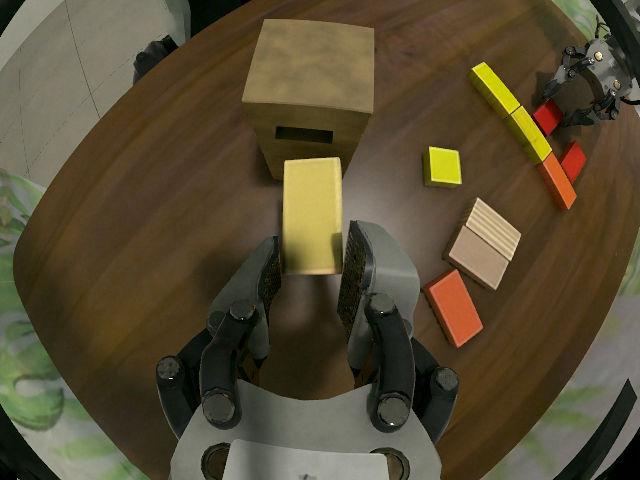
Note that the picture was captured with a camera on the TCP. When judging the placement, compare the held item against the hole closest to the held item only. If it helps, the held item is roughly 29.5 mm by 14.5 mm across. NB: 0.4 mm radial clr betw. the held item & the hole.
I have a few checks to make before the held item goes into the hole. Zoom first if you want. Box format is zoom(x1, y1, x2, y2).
zoom(180, 60, 420, 300)
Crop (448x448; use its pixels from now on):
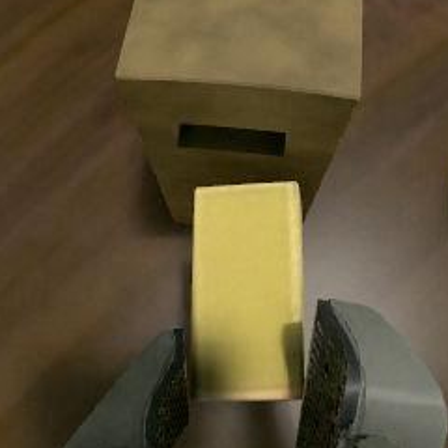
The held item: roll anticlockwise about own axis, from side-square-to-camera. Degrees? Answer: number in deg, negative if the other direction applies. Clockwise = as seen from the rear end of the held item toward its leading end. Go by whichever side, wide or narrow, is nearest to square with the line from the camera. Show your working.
Across its leading end, its midline runs from (199, 196) to (299, 190)
Square to the camera, that would run from (198, 193) to (299, 193)
So it's rolled about 9° anticlockwise
=> 9
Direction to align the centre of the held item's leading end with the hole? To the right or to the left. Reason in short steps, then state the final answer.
Leading end at (249, 192), hole at (229, 139)
Gap along the axis ≈ 8.8 mm
Pushed straight in, it lands at (252, 165)
Its miss has a component of 25.1 px to the right
Scale that way ≈ 3.56 px/mm
Offset = 25.1 / 3.56 = 7.1 mm
=> left
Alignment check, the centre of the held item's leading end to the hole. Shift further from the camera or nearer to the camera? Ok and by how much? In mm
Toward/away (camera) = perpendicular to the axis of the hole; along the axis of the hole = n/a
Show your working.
Leading end at (249, 192), hole at (229, 139)
Gap along the axis ≈ 8.8 mm
Pushed straight in, it lands at (252, 165)
Its miss has a component of 23.2 px further from the camera
Scale that way ≈ 1.41 px/mm
Offset = 23.2 / 1.41 = 16.5 mm
=> nearer, 16.5 mm
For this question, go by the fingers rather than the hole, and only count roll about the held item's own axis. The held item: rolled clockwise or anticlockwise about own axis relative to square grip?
anticlockwise
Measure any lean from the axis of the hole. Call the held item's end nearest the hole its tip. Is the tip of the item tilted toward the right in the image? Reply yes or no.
no
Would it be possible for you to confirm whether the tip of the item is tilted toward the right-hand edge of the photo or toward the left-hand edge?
It is tilted toward the left-hand edge.
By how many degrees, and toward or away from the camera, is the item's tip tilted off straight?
4 degrees, away from the camera.
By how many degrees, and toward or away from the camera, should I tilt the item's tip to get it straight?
4 degrees, toward the camera.
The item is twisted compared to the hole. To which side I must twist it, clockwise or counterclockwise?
Clockwise
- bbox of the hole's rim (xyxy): [170, 122, 289, 156]
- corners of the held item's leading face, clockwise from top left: (193, 186), (298, 180), (301, 199), (205, 204)
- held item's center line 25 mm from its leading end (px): (249, 275)
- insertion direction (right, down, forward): [0.09, -0.99, 0.07]
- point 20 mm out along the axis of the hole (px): (221, 209)
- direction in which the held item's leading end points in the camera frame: [-0.01, -0.99, 0.13]
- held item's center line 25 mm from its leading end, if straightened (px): (240, 276)
